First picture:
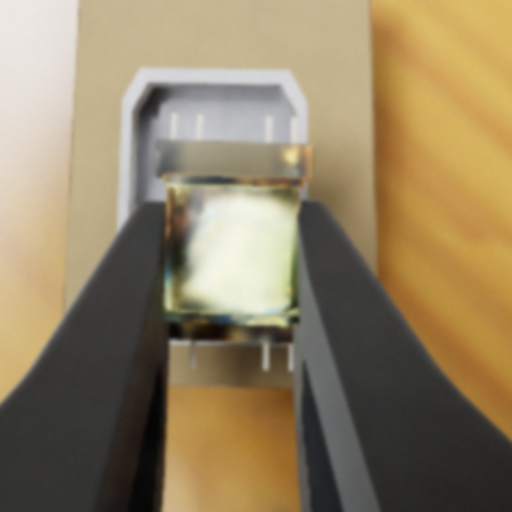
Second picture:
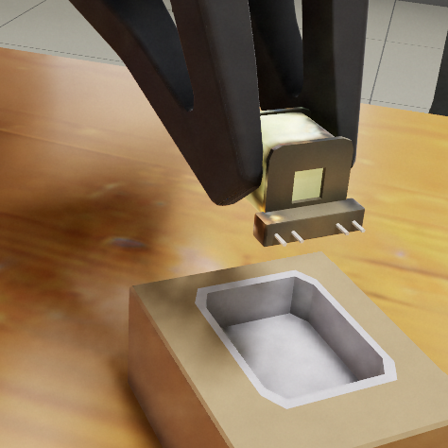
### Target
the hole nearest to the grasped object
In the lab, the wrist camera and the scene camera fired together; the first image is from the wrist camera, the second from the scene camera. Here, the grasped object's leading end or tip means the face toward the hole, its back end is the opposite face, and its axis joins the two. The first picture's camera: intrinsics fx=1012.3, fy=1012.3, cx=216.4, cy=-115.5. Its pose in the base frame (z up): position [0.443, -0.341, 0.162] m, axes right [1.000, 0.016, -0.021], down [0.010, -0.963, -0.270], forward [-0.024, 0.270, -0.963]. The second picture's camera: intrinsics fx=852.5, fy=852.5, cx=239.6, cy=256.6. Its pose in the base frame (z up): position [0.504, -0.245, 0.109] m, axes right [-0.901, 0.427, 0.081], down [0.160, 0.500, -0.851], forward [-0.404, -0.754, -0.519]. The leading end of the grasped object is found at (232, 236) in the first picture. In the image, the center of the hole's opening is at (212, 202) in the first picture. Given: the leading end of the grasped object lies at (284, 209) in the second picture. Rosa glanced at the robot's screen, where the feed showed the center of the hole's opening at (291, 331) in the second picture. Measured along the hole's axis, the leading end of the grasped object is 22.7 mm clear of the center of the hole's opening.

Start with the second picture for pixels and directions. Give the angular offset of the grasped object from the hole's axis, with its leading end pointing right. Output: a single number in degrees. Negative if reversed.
1.0

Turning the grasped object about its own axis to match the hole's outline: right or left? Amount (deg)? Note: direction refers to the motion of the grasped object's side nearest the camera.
0.8° right

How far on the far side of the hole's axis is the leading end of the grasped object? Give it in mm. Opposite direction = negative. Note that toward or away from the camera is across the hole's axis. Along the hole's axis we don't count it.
1.0

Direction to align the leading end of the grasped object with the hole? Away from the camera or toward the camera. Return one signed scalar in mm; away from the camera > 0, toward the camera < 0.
-1.0

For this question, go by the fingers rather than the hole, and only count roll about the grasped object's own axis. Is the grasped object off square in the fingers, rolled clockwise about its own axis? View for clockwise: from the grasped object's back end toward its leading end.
Yes
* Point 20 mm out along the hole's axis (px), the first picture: (208, 207)
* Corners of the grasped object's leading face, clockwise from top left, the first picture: (159, 113), (310, 118), (309, 367), (148, 361)
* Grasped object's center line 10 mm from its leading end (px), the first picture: (232, 245)
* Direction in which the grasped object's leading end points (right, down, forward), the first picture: [0.01, 0.25, 0.97]
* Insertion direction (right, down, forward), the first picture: [0.02, 0.27, 0.96]
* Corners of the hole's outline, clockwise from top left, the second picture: (197, 295), (304, 274), (395, 371), (275, 402)
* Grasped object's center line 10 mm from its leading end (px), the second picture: (290, 151)
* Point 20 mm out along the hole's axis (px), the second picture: (305, 230)
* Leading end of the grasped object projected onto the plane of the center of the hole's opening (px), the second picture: (269, 325)
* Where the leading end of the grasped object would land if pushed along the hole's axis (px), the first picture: (233, 225)

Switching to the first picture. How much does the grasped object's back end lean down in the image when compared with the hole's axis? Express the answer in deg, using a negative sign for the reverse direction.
1.1
